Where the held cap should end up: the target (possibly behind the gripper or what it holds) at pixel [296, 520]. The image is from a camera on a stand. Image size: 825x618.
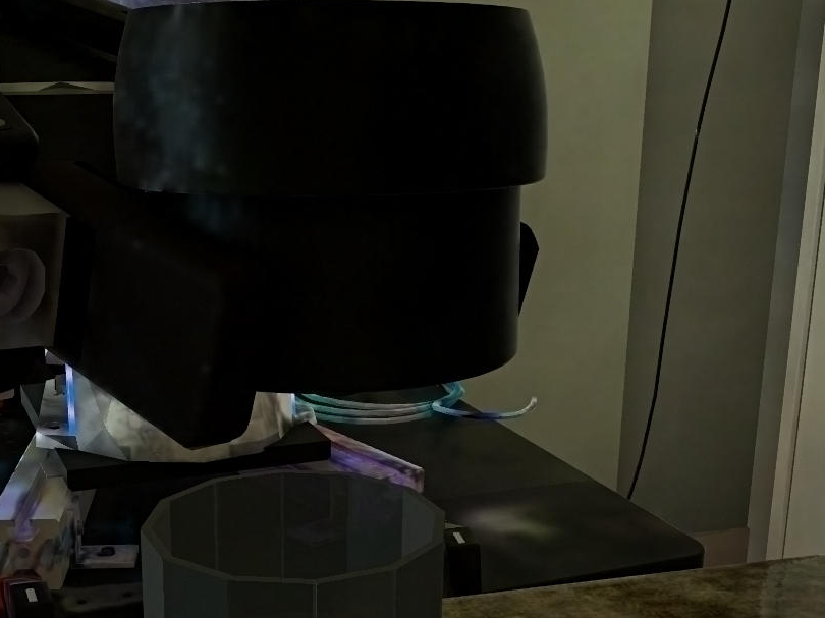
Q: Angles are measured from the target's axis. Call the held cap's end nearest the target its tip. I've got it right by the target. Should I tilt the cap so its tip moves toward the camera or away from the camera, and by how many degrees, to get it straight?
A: Tip away from the camera, 2.8°
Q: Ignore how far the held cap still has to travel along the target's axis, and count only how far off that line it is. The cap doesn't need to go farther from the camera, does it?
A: Yes, it does.
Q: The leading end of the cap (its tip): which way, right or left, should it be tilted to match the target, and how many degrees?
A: Left, 1.8°
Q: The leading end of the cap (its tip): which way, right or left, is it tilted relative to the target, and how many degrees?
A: Right, 1.8°
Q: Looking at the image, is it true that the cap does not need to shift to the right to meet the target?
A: Yes
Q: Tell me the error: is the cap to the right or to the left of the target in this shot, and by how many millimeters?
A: To the right, 5.3 millimeters
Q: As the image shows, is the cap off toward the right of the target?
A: Yes
